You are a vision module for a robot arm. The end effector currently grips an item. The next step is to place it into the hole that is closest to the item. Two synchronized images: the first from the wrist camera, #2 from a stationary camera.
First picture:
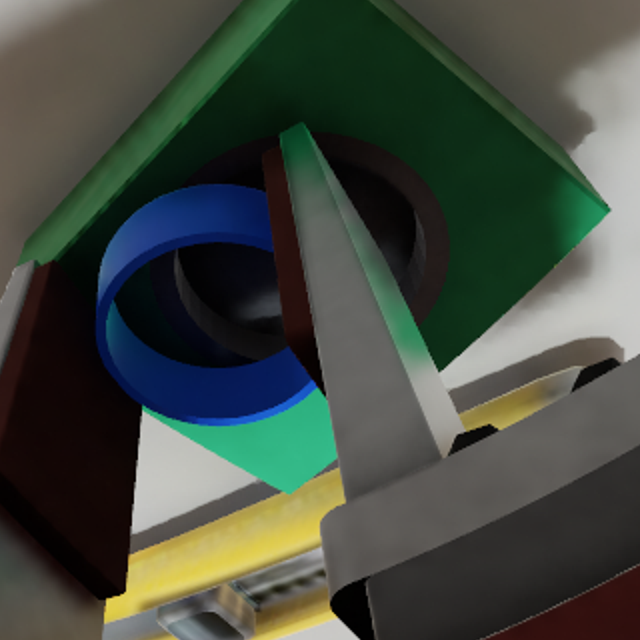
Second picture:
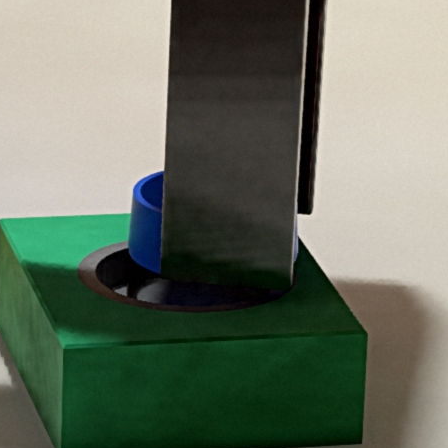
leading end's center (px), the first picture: (218, 285)
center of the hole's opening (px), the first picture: (301, 267)
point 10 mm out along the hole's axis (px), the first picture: (307, 308)
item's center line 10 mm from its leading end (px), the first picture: (218, 326)
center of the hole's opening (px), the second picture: (187, 273)
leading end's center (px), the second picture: (212, 252)
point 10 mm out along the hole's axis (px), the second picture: (188, 224)
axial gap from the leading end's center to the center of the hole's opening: 0.5 mm
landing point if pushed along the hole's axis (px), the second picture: (212, 254)
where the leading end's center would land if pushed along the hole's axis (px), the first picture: (218, 283)
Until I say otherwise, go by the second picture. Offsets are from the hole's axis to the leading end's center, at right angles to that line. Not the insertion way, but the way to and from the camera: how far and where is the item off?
10.8 mm too far from the camera
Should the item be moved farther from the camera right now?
No
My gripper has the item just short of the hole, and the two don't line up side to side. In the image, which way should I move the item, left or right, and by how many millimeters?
Left, 4.8 mm
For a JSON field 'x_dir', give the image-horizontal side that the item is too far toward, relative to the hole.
right
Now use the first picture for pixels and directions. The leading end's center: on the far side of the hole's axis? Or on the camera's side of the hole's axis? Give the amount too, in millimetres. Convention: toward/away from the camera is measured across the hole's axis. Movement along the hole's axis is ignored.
far side, 1.7 mm
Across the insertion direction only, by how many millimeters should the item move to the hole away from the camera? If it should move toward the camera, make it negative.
-1.7 mm
